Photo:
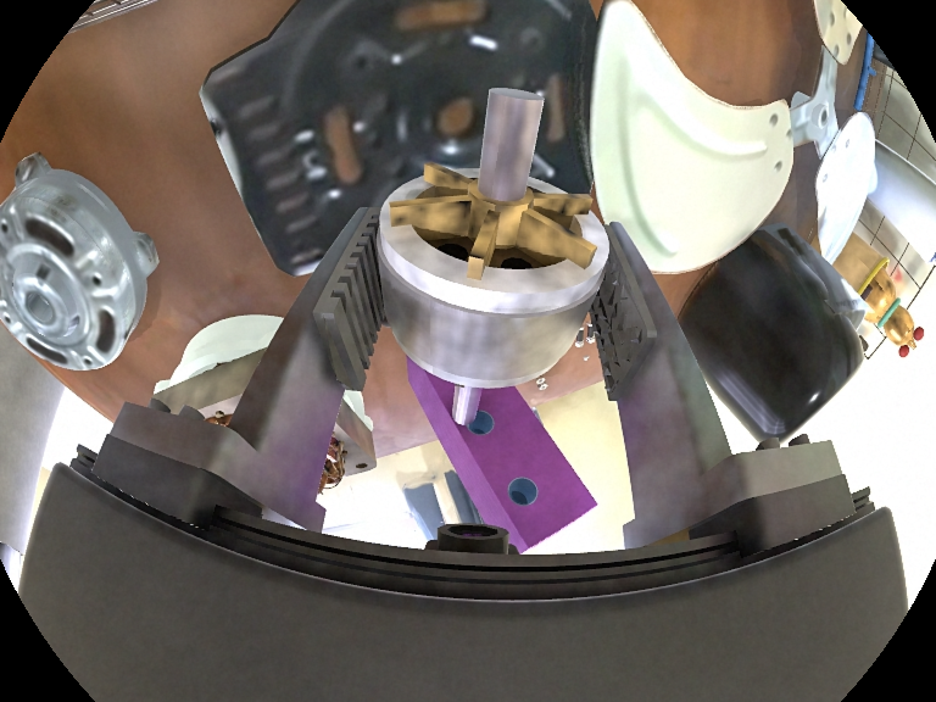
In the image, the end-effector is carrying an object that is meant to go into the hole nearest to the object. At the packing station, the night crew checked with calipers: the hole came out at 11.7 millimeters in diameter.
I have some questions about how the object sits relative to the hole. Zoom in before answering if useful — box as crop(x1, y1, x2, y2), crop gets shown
crop(390, 350, 520, 480)
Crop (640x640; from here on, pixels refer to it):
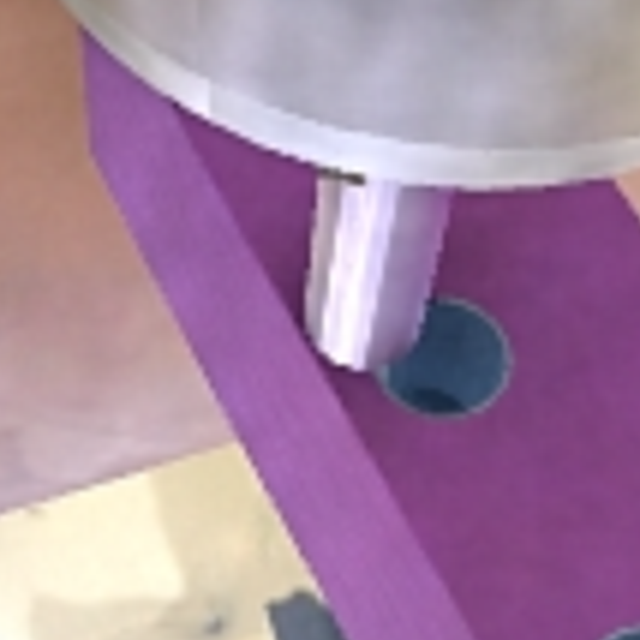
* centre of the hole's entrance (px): (441, 356)
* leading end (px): (363, 316)
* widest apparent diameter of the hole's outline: 130 px
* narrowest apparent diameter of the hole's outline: 110 px
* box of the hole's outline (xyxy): [377, 301, 505, 413]
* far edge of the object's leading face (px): (374, 266)
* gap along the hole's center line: 9.2 mm
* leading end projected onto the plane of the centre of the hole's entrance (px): (355, 368)
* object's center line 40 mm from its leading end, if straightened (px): (410, 10)
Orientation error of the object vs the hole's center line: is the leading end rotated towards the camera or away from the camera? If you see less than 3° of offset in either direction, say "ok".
away
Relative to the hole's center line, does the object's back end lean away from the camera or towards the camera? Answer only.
towards
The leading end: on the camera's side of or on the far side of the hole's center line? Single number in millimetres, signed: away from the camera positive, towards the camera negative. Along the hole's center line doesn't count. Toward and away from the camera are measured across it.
-2.9
